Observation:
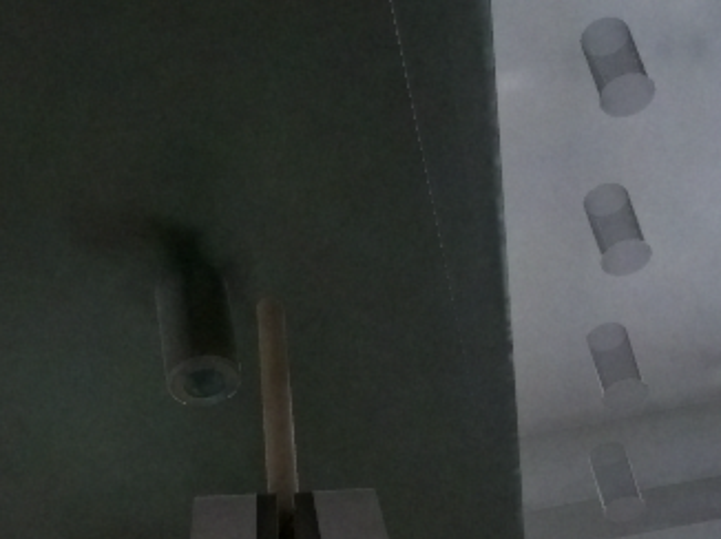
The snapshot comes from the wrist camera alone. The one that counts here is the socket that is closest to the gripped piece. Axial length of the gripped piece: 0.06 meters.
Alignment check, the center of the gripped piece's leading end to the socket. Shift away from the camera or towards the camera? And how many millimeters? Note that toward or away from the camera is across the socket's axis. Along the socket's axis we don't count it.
Away, 20.8 mm
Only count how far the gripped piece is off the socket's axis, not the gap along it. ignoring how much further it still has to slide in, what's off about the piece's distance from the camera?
it's too close
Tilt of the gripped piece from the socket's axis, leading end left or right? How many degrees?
Right, 4°
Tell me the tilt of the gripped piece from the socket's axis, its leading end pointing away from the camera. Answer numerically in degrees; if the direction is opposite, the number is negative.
10
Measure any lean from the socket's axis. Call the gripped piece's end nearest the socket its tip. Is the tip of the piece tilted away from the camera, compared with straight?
Yes
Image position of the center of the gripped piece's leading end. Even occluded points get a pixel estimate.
(270, 305)
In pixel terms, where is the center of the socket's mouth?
(204, 383)
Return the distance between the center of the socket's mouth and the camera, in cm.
19.9 cm
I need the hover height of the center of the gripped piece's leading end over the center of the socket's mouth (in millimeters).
9.8 mm
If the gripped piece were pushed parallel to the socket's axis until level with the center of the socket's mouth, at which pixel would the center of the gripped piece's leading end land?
(257, 232)
